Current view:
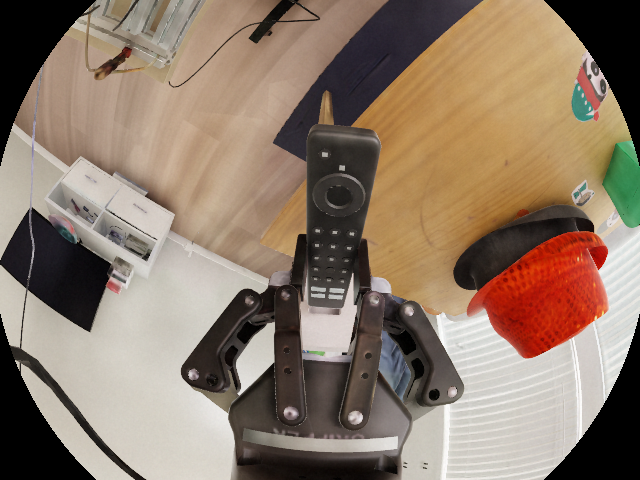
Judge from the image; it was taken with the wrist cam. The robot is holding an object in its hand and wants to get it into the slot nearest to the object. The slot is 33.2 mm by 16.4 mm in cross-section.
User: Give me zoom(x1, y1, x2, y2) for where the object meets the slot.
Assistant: zoom(250, 210, 390, 350)
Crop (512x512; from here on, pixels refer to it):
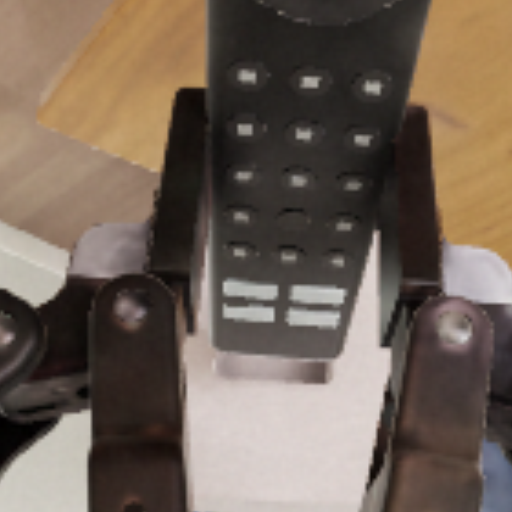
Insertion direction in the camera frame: [-0.04, 0.59, 0.80]
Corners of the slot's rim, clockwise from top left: (217, 323), (334, 330), (333, 384), (212, 377)

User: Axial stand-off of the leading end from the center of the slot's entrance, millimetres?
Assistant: Hard to tell from this far: probably 13 to 37 mm. A closer look would settle it.
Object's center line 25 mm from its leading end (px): (284, 281)

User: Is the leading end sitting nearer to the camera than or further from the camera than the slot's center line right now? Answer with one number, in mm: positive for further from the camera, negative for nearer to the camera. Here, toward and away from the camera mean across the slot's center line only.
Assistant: -4.5

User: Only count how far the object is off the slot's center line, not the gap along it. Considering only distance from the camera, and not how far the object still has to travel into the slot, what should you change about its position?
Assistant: Move it farther from the camera
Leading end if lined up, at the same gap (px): (280, 318)

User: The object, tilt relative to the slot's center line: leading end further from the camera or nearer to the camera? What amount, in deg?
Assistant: 7 deg nearer
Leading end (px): (277, 334)
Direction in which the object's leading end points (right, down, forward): [-0.04, 0.69, 0.72]

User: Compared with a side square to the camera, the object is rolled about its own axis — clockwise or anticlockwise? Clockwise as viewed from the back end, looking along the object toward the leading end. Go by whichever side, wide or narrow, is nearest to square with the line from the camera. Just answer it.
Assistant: Anticlockwise
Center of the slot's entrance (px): (274, 354)
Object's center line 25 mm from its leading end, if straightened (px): (283, 294)
